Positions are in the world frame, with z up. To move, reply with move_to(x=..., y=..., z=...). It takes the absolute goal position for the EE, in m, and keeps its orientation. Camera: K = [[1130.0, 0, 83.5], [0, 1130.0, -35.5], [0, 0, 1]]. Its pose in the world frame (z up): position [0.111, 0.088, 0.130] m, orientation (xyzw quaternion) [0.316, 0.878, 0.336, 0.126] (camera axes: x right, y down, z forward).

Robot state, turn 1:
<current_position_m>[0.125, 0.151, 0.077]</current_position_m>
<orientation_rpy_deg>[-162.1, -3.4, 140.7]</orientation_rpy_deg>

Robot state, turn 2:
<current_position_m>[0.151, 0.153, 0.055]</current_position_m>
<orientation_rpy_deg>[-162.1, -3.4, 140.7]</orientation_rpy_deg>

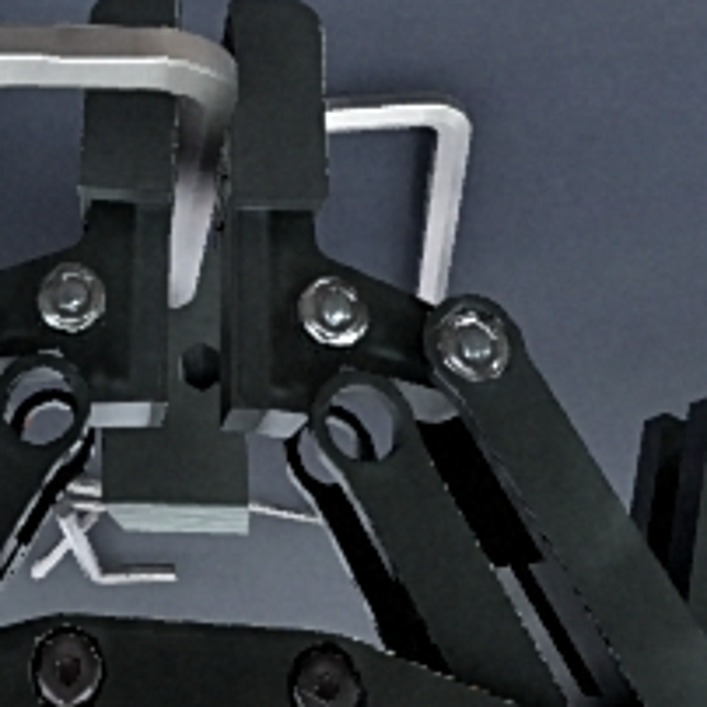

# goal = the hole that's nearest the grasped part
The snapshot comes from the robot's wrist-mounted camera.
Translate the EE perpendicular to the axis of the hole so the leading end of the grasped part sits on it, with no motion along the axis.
move_to(x=0.150, y=0.155, z=0.059)
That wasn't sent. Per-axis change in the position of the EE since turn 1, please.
[0.026, 0.002, -0.022]
